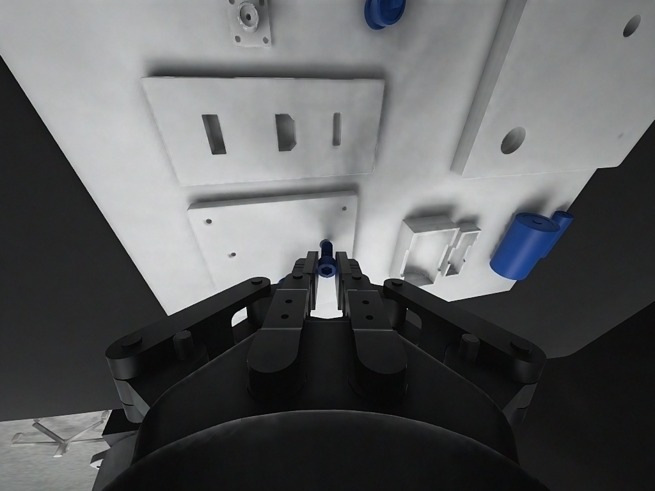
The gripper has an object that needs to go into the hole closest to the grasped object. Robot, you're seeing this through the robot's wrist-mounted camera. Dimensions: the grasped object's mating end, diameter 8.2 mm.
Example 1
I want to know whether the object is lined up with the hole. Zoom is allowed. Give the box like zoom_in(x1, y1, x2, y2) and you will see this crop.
zoom_in(270, 200, 370, 300)
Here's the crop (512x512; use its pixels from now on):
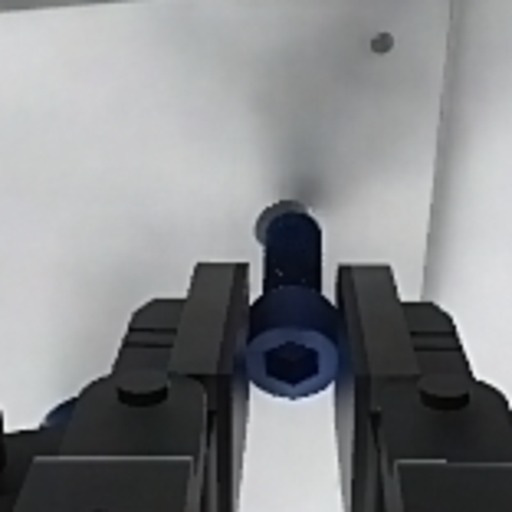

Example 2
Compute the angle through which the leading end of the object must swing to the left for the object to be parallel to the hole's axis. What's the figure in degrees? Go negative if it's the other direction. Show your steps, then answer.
Leading end at (293, 232)
20 mm back along its center line: (292, 321)
If it were straight, that would be at (325, 321)
The difference has a component of 31.4 px to the left
At about 7.49 px/mm, that's 31.4 / 7.49 = 4.2 mm
Its rear end leans asin(4.2 / 20) = 12° that way, so its leading end points to the right
Answer: 12

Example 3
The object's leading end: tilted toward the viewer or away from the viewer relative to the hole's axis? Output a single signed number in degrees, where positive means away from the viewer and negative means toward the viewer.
5

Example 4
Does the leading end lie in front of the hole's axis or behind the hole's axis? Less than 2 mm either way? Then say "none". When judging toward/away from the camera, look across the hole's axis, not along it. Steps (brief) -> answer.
Leading end at (293, 232), hole at (284, 226)
Gap along the axis ≈ 5.0 mm
Pushed straight in, it lands at (285, 212)
Its miss has a component of 13.2 px toward the viewer
Scale that way ≈ 5.19 px/mm
Offset = 13.2 / 5.19 = 2.5 mm
Answer: in front
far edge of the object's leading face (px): (300, 253)
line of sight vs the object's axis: 37°
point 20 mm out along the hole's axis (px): (315, 312)
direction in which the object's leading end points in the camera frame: [0.00, -0.60, 0.80]
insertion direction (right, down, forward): [-0.22, -0.60, 0.77]
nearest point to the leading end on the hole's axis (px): (291, 246)
